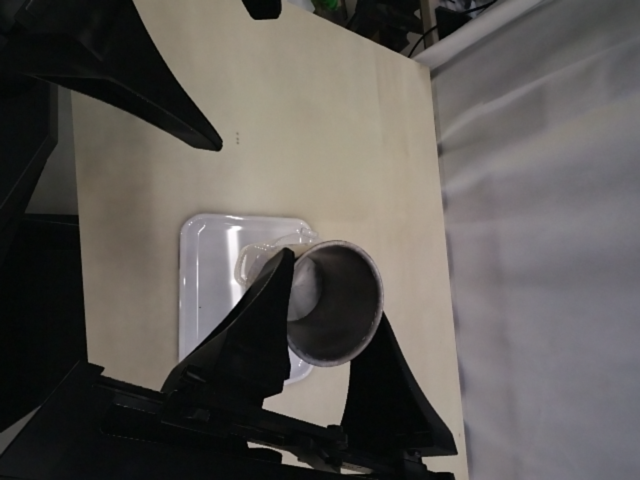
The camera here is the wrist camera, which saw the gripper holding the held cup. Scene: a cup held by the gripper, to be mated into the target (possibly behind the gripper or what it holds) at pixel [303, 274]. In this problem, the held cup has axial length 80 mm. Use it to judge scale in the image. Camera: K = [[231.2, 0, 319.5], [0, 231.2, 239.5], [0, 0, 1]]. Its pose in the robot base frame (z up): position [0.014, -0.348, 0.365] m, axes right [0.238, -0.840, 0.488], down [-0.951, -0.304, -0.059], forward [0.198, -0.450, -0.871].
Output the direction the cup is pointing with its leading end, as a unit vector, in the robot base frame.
[0.01, 0.00, -1.00]
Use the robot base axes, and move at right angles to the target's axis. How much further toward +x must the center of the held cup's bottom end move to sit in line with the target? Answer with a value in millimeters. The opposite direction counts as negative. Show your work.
Move toward the bottom of the picture ≈ -11.6 mm, along [-1.00, -0.02, 0.00]
Move further from the camera ≈ 15.2 mm, along [0.02, -1.00, 0.00]
x: -11.6 × -1.0 + 15.2 × 0.02 = 11.9 mm
Answer: 11.9
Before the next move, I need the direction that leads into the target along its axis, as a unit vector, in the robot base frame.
[0.00, 0.00, -1.00]
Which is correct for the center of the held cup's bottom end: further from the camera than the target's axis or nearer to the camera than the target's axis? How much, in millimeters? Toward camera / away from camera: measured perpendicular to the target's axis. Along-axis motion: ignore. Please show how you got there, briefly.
Leading end at (286, 284), target at (303, 274)
Gap along the axis ≈ 3.9 mm
Pushed straight in, it lands at (285, 284)
Its miss has a component of 15.6 px nearer to the camera
Scale that way ≈ 1.03 px/mm
Offset = 15.6 / 1.03 = 15.1 mm
Answer: 15.1 mm nearer
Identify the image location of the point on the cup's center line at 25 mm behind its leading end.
(298, 288)
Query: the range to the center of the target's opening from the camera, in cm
21.4 cm
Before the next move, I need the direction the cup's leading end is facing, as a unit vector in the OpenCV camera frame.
[-0.49, 0.05, 0.87]
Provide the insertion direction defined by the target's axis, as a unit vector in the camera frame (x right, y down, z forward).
[-0.49, 0.06, 0.87]
